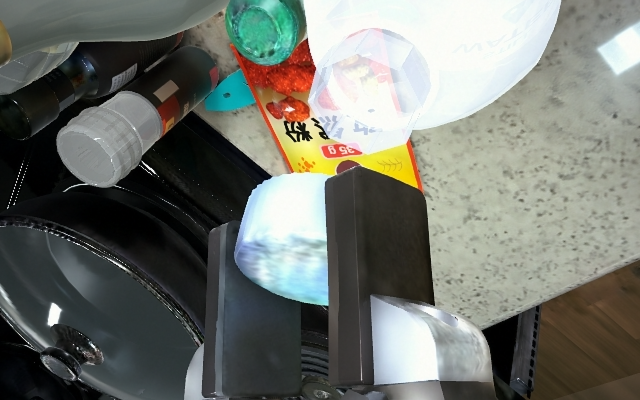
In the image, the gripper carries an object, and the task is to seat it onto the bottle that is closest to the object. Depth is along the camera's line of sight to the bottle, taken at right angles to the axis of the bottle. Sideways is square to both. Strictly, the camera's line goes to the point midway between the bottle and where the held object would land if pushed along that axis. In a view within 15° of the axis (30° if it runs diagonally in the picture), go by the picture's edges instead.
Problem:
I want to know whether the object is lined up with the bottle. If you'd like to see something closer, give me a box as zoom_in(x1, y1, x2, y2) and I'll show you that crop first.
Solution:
zoom_in(130, 0, 510, 380)
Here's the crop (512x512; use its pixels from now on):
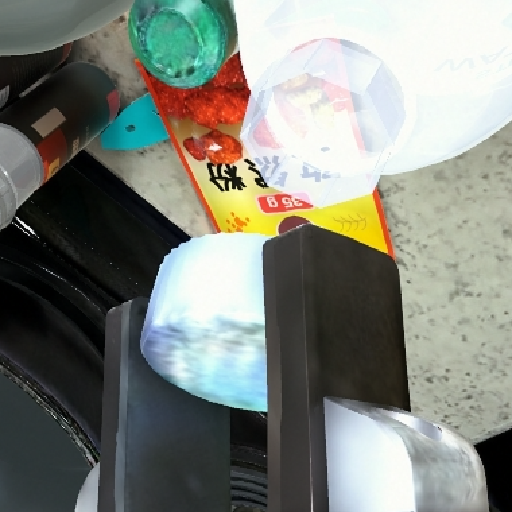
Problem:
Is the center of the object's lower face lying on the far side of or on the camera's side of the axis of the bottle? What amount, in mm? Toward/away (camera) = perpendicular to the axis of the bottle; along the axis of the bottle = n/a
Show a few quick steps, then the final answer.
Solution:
Leading end at [259, 291], bottle at [313, 140]
Gap along the axis ≈ 24.8 mm
Pushed straight on, it lands at [306, 208]
Its miss has a component of 61.7 px away from the camera
Scale that way ≈ 4.55 px/mm
Offset = 61.7 / 4.55 = 13.6 mm
Answer: Far side, 13.6 mm
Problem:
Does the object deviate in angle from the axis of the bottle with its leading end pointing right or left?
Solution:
Left
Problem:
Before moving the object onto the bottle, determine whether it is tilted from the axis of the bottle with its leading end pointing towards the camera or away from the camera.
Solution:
Towards
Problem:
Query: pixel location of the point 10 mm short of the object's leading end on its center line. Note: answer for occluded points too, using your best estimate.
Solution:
[249, 346]
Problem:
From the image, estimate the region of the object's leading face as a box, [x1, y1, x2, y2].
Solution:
[160, 230, 362, 341]
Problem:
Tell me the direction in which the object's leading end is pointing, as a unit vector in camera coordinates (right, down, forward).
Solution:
[0.17, -0.82, 0.54]
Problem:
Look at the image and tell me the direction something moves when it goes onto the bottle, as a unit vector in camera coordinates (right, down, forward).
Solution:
[0.35, -0.60, 0.72]
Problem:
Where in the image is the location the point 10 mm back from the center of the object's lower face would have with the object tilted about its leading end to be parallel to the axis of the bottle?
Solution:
[236, 332]
